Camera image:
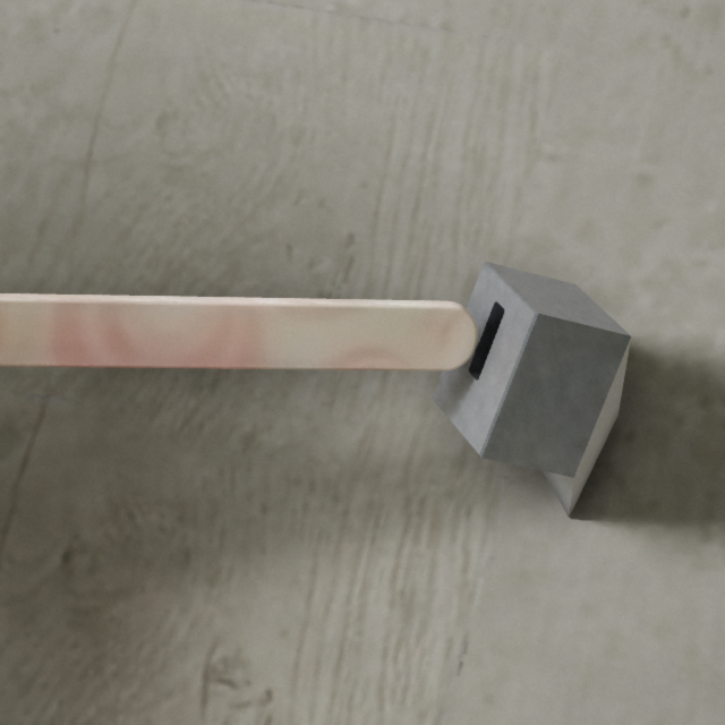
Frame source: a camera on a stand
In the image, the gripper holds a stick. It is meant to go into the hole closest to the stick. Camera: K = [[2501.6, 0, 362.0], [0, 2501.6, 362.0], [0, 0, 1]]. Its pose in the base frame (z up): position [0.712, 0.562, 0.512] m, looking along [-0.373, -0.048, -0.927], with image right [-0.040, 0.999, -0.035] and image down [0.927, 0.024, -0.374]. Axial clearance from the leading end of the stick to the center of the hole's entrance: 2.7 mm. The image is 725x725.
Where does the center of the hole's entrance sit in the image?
(486, 340)
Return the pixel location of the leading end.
(475, 336)
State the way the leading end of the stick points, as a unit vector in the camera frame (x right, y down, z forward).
[0.97, 0.01, 0.24]
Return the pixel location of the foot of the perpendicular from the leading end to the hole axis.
(475, 338)
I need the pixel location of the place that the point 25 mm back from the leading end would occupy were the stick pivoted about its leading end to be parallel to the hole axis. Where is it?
(367, 310)
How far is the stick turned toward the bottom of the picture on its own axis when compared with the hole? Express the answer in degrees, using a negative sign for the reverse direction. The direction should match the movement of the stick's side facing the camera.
-1.2
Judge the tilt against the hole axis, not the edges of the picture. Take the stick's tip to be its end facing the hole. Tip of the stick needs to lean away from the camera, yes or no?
Yes
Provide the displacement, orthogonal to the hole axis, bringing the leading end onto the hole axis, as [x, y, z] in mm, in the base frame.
[0.3, -0.1, -0.2]
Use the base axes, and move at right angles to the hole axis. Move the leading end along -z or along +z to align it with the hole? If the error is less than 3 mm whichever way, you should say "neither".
neither
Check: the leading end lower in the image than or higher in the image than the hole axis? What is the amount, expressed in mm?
0 mm
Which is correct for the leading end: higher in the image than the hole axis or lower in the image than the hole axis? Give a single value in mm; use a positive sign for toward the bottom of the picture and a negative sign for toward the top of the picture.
0
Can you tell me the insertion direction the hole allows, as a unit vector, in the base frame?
[0.00, 0.87, -0.49]
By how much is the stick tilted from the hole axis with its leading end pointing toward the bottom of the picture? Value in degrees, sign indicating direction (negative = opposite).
-12.2
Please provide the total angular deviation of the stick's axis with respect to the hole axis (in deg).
15.7
